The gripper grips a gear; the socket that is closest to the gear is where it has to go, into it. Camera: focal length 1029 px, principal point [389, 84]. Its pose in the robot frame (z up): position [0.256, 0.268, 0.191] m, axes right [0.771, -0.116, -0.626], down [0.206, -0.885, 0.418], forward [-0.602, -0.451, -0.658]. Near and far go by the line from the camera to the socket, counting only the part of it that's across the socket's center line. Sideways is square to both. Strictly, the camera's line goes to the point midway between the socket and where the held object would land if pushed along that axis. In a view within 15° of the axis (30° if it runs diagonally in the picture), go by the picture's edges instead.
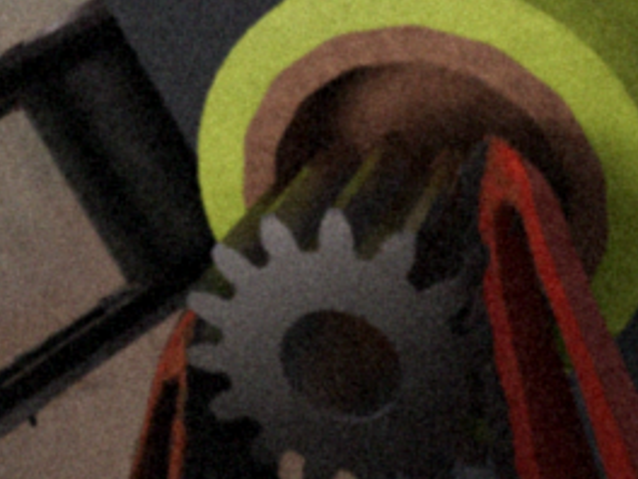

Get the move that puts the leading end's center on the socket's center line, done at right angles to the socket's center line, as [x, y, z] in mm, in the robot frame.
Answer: [2.6, 9.1, -2.1]

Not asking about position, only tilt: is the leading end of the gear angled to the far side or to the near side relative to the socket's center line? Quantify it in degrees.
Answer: 2° to the far side

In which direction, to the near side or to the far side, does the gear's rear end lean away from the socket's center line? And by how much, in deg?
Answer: 2° to the near side

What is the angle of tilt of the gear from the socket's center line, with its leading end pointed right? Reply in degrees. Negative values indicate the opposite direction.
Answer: 2

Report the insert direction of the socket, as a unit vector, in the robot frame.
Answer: [-0.41, -0.10, -0.91]

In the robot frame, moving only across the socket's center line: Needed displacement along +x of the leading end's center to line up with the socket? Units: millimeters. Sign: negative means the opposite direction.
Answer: 3

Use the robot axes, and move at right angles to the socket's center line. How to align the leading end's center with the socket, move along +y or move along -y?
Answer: +y

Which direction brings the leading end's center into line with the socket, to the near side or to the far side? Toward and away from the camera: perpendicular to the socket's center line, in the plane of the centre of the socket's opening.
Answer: Near side

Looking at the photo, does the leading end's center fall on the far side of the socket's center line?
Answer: Yes

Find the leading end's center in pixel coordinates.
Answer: [397, 264]

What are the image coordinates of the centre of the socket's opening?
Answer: [416, 203]

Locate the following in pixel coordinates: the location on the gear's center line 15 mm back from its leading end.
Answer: [366, 321]

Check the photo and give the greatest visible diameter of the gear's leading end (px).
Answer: 295

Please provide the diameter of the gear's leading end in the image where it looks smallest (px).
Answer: 246

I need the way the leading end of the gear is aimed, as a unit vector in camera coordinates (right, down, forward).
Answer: [0.28, -0.33, 0.90]

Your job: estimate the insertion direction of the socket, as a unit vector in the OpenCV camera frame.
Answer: [0.27, -0.38, 0.89]

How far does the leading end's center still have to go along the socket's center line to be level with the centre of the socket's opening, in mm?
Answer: 2 mm

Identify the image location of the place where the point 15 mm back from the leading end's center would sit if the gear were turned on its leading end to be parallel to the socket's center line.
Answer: [368, 325]

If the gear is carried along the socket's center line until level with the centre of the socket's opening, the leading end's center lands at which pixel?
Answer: [400, 258]
